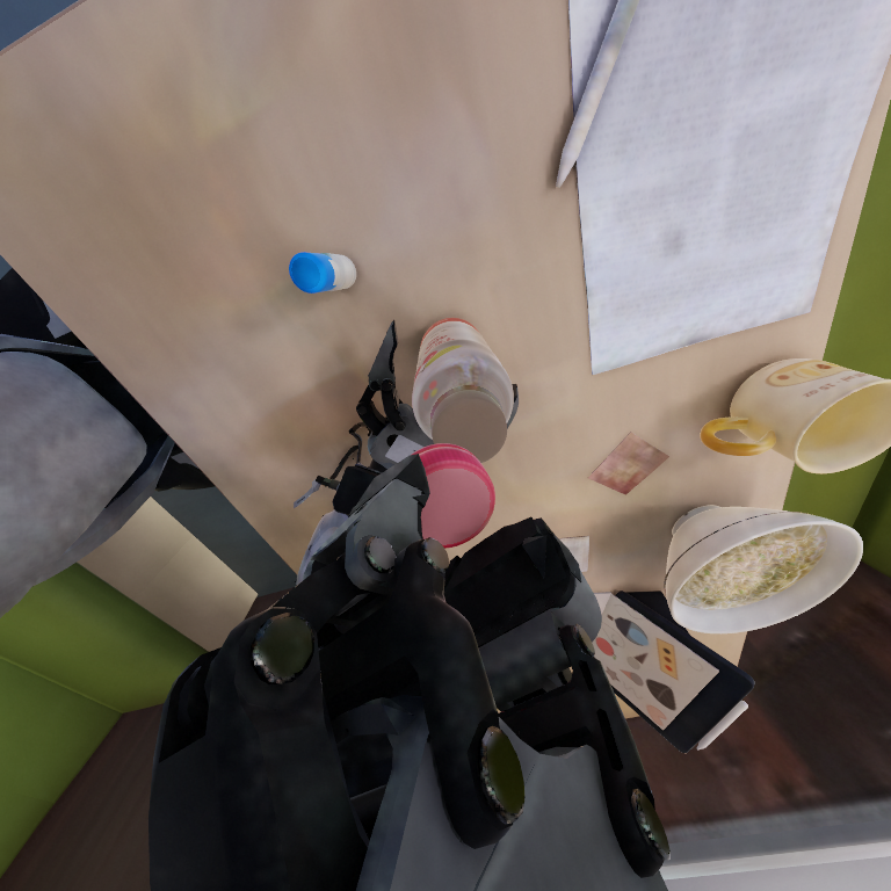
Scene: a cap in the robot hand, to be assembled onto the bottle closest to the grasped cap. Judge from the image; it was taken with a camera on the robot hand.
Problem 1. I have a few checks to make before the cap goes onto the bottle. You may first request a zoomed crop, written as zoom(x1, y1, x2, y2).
zoom(330, 340, 550, 560)
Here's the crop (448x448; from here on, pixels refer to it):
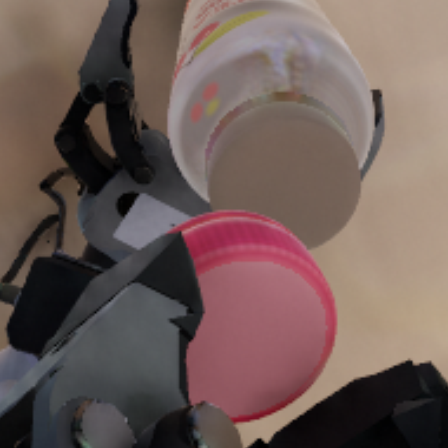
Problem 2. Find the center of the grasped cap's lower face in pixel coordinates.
[224, 299]
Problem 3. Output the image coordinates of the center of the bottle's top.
[285, 192]
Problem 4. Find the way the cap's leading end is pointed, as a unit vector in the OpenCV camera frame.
[-0.22, -0.33, 0.92]
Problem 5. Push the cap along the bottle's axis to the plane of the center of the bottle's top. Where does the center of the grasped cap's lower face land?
[222, 235]
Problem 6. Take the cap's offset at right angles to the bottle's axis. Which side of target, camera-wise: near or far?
Far.
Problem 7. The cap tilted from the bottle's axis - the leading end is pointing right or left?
left
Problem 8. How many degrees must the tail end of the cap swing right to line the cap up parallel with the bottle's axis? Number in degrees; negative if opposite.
-12
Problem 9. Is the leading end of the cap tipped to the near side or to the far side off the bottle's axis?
far side
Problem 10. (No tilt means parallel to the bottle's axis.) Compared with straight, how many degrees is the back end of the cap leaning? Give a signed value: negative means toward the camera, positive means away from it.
-9°
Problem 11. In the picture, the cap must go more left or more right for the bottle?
More right
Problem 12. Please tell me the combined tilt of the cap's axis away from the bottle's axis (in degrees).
15°
